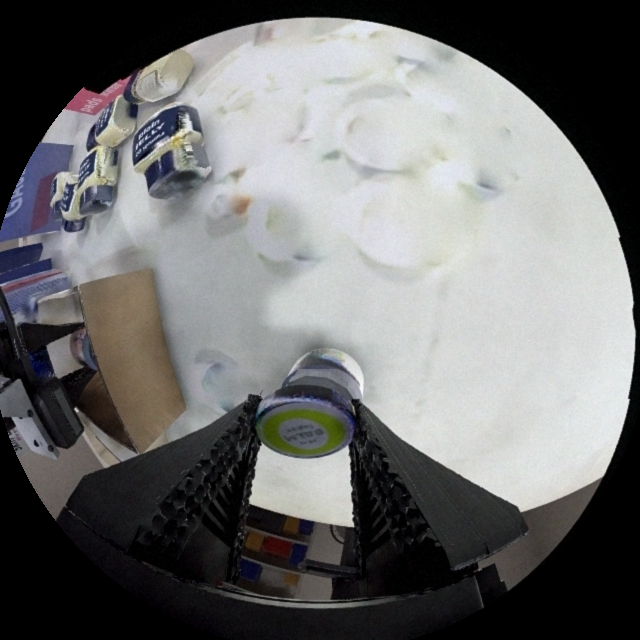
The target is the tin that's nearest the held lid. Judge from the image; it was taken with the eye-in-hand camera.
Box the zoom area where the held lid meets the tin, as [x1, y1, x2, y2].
[210, 340, 380, 510]
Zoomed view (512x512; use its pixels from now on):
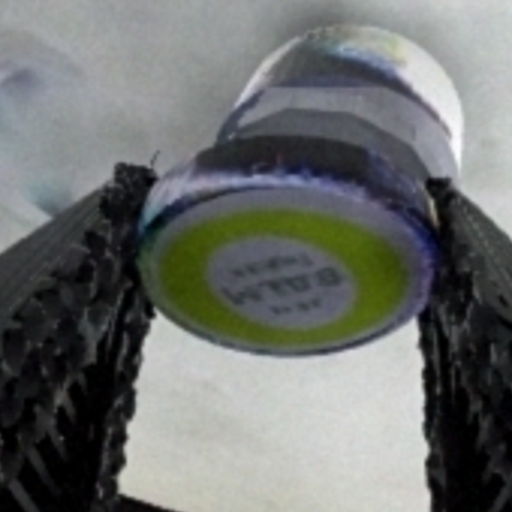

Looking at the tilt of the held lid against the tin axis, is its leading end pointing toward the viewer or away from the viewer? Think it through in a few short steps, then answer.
If it were straight, the held lid would be seen about 45° from end-on
It's seen about 50° from end-on
Its tail end leans 50 - 45 = 5° away from the viewer, so its leading end points toward the viewer
Answer: toward

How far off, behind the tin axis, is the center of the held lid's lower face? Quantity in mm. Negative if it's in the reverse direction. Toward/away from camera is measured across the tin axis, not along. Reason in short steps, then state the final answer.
Leading end at (286, 244), tin at (323, 207)
Gap along the axis ≈ 10.4 mm
Pushed straight on, it lands at (303, 198)
Its miss has a component of 2.4 px toward the viewer
Scale that way ≈ 4.98 px/mm
Offset = 2.4 / 4.98 = 0.5 mm
Answer: -0.5

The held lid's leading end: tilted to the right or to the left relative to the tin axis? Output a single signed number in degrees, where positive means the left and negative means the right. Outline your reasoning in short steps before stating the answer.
Leading end at (286, 244)
10 mm back along its center line: (282, 302)
If it were straight, that would be at (267, 295)
The difference has a component of 16.8 px to the right
At about 8.0 px/mm, that's 16.8 / 8.0 = 2.1 mm
Its tail end leans asin(2.1 / 10) = 12° that way, so its leading end points to the left
Answer: 12

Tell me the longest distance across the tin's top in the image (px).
234

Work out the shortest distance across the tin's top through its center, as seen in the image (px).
173

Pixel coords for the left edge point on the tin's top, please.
(211, 168)

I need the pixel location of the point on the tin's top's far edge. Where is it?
(296, 282)

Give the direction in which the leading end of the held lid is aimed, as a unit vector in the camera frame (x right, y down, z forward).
[0.00, -0.42, 0.91]
